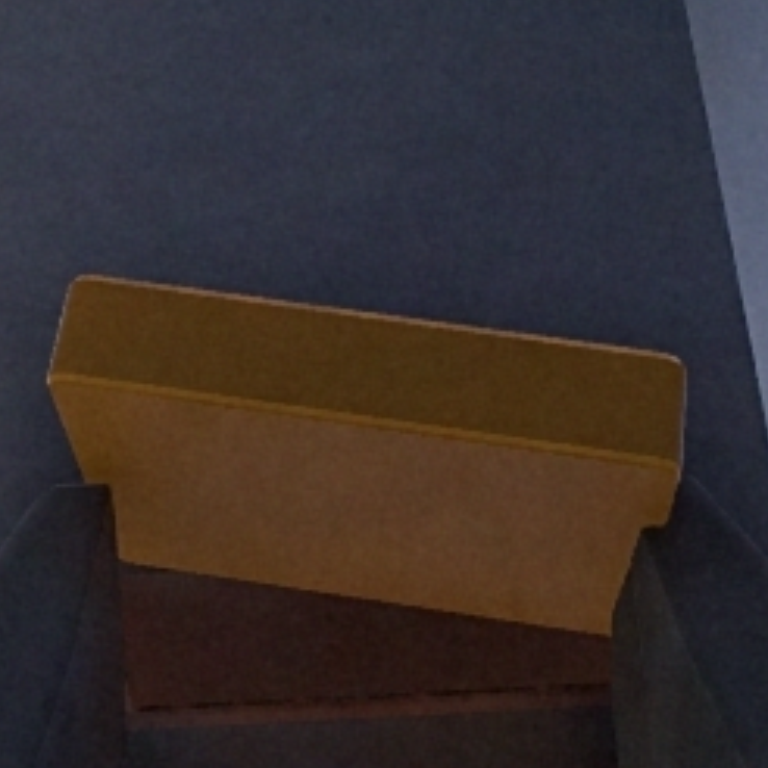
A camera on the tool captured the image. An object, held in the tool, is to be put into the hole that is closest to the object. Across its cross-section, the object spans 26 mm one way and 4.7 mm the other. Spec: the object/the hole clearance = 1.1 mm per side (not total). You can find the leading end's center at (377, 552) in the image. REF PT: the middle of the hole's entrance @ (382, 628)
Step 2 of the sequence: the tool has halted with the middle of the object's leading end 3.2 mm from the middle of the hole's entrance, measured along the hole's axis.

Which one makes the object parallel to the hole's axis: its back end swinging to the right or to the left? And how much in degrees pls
0.0 deg

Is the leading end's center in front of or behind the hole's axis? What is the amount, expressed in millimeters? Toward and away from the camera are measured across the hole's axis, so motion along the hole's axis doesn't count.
2 mm behind

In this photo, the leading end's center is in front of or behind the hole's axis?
behind

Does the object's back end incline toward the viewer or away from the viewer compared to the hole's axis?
toward

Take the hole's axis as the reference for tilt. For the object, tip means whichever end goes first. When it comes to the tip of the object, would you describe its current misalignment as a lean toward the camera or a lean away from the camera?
Away

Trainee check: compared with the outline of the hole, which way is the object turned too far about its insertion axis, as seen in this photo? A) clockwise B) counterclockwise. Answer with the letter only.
A

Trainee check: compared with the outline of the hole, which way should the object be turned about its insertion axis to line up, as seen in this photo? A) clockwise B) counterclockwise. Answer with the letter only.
B

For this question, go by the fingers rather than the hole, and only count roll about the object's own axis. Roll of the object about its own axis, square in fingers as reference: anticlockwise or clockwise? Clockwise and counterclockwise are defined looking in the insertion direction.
clockwise
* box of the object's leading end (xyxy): [113, 467, 641, 641]
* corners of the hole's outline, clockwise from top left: (104, 575), (653, 547), (673, 684), (97, 714)
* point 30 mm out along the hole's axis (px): (362, 297)
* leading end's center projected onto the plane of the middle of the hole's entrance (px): (378, 582)
